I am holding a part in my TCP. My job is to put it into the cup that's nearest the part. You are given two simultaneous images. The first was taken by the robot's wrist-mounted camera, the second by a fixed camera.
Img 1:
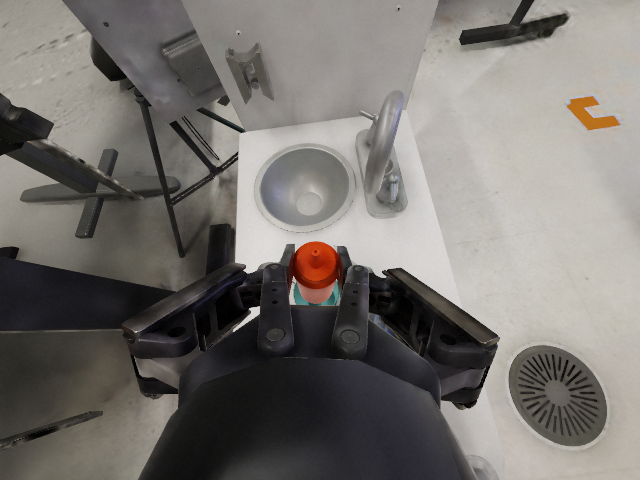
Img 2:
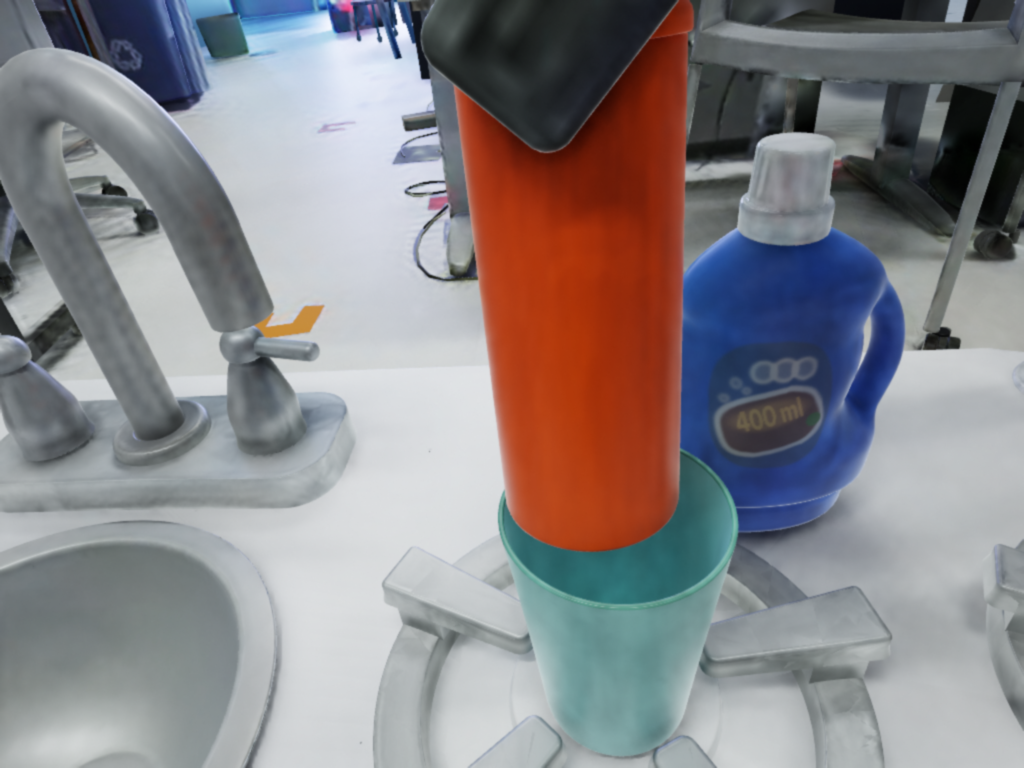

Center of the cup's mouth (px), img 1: [316, 291]
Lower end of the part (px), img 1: [316, 286]
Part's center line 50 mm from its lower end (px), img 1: [316, 275]
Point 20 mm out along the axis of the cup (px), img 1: [314, 288]
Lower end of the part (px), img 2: [591, 494]
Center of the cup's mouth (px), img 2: [614, 508]
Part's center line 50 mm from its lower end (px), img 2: [578, 260]
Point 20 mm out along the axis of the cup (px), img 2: [614, 433]
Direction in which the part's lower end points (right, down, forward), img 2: [0.10, 0.87, 0.49]
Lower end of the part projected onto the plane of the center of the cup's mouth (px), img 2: [591, 506]
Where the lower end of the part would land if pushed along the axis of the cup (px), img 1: [316, 287]
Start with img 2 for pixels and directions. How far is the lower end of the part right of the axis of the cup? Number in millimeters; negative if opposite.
-4.8
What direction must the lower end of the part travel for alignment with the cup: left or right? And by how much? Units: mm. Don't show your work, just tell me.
Right, 4.8 mm
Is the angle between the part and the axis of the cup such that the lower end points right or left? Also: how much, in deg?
Right, 1°
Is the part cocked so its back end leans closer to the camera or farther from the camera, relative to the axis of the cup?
Farther
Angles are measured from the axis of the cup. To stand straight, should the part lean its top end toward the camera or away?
toward
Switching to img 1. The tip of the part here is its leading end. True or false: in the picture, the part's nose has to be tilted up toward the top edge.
True
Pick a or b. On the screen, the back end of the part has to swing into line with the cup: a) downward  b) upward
a
